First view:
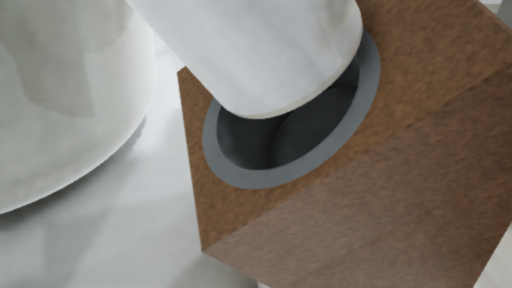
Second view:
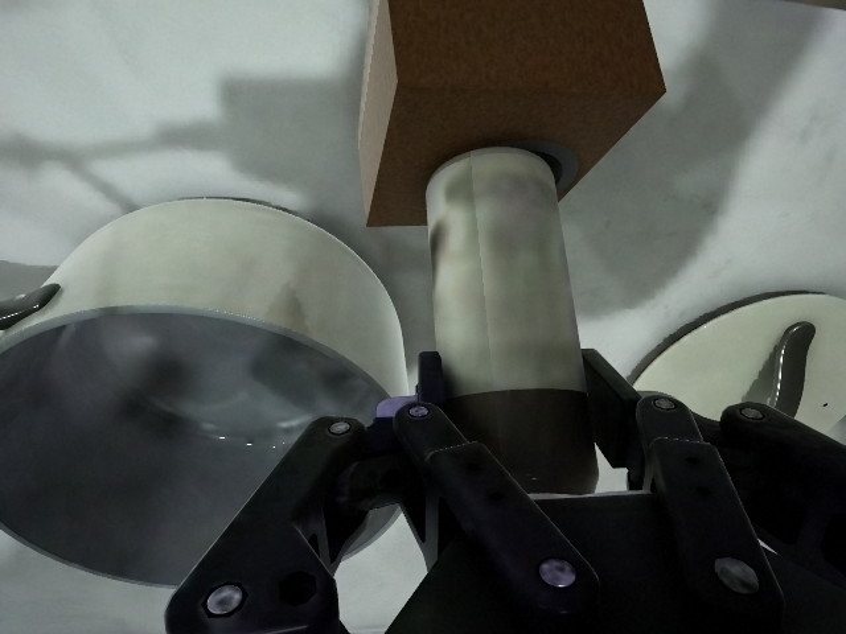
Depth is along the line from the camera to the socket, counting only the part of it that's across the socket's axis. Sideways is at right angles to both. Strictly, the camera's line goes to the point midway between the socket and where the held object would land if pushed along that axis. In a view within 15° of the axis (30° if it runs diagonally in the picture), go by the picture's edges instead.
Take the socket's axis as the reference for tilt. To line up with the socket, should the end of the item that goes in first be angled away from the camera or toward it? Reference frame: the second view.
toward
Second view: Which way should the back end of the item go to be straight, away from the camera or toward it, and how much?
Away from the camera, 5 degrees.
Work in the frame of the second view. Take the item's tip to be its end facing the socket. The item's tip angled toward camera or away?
away
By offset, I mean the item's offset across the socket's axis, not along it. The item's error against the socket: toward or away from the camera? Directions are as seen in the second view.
Toward
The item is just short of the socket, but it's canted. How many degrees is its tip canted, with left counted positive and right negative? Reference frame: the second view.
-4°
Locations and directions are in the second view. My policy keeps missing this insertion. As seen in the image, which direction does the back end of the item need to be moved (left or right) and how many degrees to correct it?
Right, 4 degrees
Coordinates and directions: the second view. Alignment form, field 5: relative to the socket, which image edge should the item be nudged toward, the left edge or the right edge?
Right edge
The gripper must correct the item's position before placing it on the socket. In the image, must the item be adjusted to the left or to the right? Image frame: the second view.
To the right
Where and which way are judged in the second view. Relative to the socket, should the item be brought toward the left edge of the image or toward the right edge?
It should be brought toward the right edge.
